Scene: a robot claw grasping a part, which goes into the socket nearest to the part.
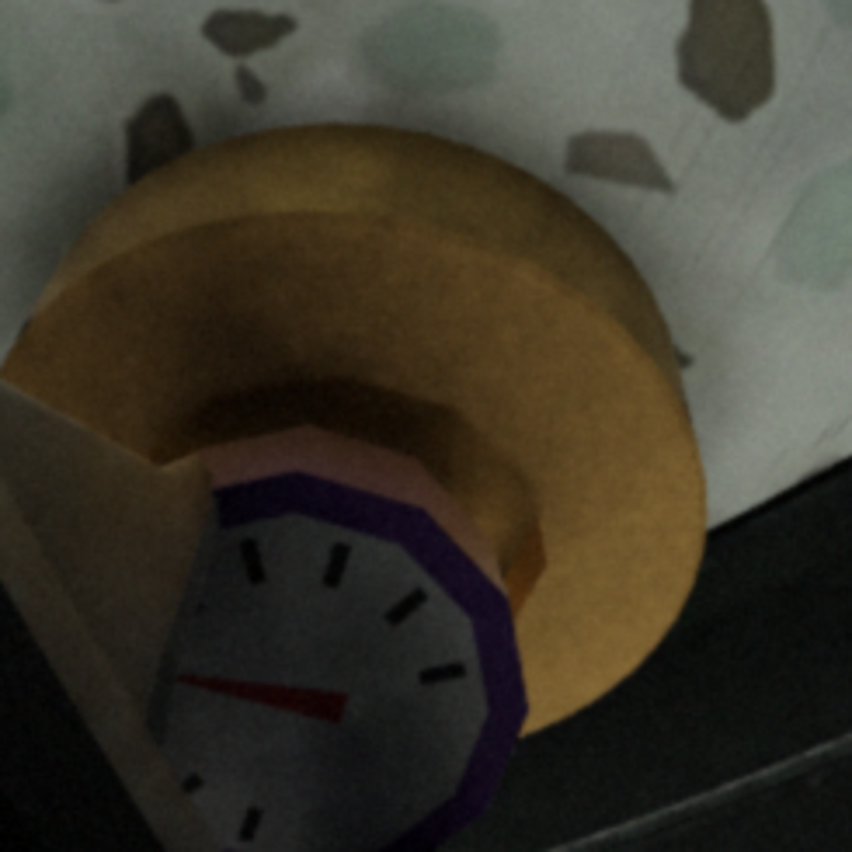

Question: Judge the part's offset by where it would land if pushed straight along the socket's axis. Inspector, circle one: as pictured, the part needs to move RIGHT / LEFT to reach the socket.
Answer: Right

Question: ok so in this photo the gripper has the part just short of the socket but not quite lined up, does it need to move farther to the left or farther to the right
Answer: farther to the right

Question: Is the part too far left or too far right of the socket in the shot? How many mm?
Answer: Left, 2 mm

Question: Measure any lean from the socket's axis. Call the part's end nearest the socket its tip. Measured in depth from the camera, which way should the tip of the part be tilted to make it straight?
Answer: Toward the camera
